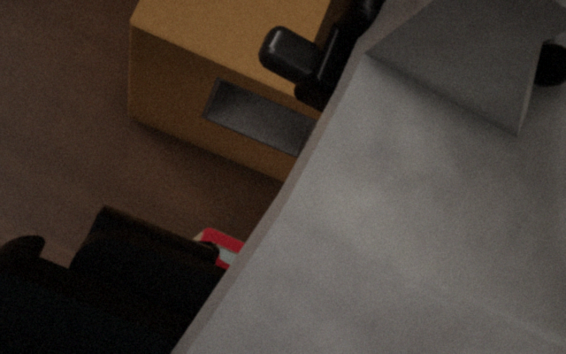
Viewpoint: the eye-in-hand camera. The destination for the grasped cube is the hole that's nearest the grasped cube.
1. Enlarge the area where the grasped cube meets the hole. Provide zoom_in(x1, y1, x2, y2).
zoom_in(130, 0, 430, 300)
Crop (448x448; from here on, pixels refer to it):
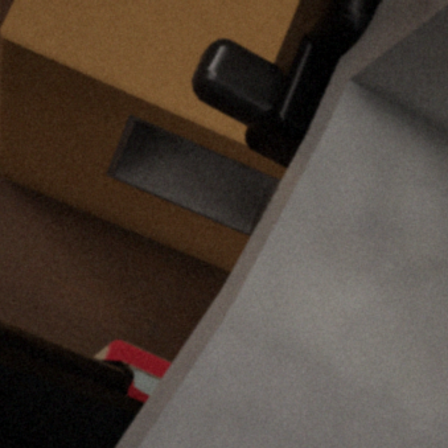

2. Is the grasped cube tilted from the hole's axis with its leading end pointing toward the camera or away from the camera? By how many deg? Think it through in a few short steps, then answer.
If it were straight, the grasped cube would be seen about 82° from end-on
It's seen about 74° from end-on
Its back end leans 82 - 74 = 8° toward the camera, so its leading end points away from the camera
Answer: away, 8°

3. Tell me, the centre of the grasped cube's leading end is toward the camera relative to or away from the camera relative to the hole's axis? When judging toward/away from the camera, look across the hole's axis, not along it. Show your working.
Leading end at (159, 381), hole at (198, 182)
Gap along the axis ≈ 36.6 mm
Pushed straight in, it lands at (217, 223)
Its miss has a component of 31.5 px away from the camera
Scale that way ≈ 1.66 px/mm
Offset = 31.5 / 1.66 = 19.0 mm
Answer: away

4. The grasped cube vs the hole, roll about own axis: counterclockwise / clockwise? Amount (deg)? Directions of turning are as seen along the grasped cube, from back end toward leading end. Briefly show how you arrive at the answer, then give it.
Across its leading end, its midline runs from (94, 352) to (222, 409)
Matched to the hole, that would run from (92, 353) to (224, 408)
So it's rolled about 5° clockwise
Answer: clockwise, 5°

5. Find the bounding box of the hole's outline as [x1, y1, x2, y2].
[112, 120, 296, 233]

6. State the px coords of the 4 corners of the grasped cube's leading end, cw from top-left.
(77, 366), (114, 335), (251, 397), (197, 419)

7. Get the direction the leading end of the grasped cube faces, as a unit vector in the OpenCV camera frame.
[0.31, -0.86, 0.42]

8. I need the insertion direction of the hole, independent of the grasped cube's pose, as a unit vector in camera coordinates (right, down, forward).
[0.33, -0.90, 0.29]

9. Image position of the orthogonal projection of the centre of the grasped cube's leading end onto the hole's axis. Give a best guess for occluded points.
(132, 354)

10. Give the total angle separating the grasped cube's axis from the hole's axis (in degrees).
8°

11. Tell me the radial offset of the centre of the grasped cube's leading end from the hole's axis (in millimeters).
20.2 mm
